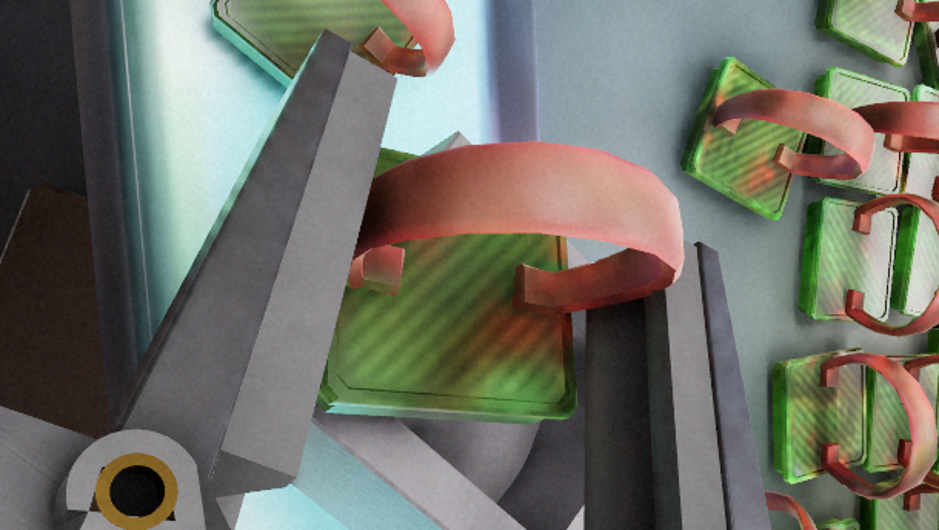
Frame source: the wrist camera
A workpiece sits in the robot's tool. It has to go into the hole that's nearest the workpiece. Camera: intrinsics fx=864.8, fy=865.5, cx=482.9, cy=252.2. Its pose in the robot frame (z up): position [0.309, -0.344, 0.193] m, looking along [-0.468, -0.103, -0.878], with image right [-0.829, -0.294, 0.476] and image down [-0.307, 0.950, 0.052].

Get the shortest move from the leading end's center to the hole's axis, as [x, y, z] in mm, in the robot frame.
[-24.1, 7.0, 2.2]
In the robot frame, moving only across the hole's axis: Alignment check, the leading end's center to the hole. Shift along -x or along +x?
-x
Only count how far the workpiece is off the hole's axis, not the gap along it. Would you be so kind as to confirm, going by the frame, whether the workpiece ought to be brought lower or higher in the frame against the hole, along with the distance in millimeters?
Lower, 17.9 mm
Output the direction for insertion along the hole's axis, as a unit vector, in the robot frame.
[0.00, 0.30, -0.95]
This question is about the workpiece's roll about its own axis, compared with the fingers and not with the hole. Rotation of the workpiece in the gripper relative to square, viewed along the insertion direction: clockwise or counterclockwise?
Counterclockwise
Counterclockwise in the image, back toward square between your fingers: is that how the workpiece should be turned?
No
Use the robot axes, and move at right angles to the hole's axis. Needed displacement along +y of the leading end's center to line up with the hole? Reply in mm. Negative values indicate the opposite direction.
+7.0
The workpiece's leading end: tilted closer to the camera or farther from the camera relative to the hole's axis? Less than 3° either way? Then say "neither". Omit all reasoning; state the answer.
neither
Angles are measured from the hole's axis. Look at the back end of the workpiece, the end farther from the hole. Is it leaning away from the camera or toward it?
Toward it
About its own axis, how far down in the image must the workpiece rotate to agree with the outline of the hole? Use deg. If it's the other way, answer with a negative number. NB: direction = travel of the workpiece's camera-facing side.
-34.0
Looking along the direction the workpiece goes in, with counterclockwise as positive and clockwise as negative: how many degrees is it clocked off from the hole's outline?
34.0°
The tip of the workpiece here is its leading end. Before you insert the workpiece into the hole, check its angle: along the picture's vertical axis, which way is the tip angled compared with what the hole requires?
Down
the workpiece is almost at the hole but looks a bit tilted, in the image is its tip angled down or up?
its tip is angled down.
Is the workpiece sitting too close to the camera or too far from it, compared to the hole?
Too close
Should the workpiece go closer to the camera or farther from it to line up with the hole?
Farther
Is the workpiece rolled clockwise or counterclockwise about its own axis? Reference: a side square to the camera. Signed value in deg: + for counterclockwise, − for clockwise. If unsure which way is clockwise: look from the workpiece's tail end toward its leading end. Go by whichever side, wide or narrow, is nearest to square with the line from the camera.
-34.0
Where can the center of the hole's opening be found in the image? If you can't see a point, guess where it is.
(520, 377)
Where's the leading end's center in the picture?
(431, 296)
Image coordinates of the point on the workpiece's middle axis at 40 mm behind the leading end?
(567, 215)
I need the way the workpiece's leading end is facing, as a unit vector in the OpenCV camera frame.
[-0.50, 0.30, 0.81]
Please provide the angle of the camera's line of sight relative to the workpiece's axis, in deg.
31.2°
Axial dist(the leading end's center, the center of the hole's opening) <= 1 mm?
No
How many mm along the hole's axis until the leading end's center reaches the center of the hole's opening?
6.1 mm
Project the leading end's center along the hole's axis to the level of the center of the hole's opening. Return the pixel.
(414, 302)
